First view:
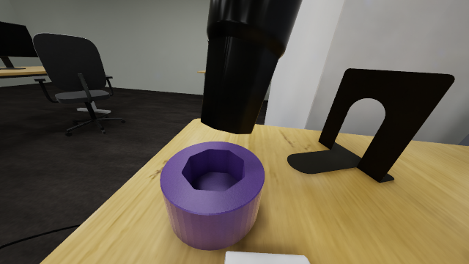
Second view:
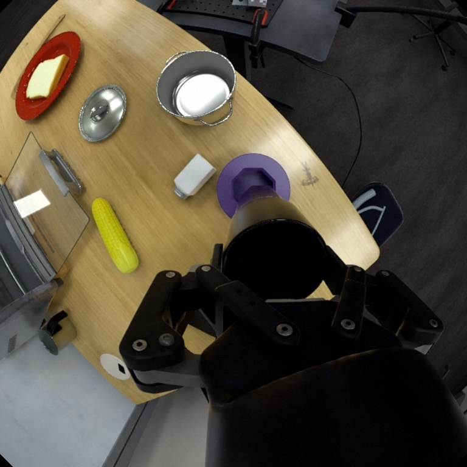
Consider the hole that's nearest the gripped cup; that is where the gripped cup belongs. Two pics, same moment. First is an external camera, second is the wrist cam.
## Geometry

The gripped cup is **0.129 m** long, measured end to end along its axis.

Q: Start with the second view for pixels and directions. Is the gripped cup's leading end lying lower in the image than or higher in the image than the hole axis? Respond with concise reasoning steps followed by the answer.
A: Bottom at (260, 205), hole at (253, 189)
Gap along the axis ≈ 36.8 mm
Pushed straight in, it lands at (258, 204)
Its miss has a component of 14.4 px down in the image
Scale that way ≈ 0.74 px/mm
Offset = 14.4 / 0.74 = 19.5 mm
Answer: lower
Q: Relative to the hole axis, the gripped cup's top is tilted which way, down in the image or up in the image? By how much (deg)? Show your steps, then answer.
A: Bottom at (260, 205)
50 mm back along its center line: (264, 222)
If it were straight, that would be at (262, 208)
The difference has a component of 14.6 px down in the image
At about 1.02 px/mm, that's 14.6 / 1.02 = 14.3 mm
Its top leans asin(14.3 / 50) = 17° that way, so its bottom points up in the image
Answer: down, 17°
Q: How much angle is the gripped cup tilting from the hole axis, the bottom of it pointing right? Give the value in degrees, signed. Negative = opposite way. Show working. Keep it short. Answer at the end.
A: Bottom at (260, 205)
50 mm back along its center line: (264, 222)
If it were straight, that would be at (262, 208)
The difference has a component of 2.6 px right
At about 1.02 px/mm, that's 2.6 / 1.02 = 2.5 mm
Its top leans asin(2.5 / 50) = 3° that way, so its bottom points left
Answer: -3
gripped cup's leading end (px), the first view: (226, 126)
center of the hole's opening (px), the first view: (215, 166)
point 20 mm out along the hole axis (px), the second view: (253, 189)
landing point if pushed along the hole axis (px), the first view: (225, 155)
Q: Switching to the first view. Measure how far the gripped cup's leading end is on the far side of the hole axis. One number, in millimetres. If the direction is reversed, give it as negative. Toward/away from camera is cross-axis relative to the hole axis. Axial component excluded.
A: 17.7
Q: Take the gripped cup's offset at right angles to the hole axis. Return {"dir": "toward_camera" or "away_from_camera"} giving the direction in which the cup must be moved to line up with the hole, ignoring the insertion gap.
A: {"dir": "toward_camera"}
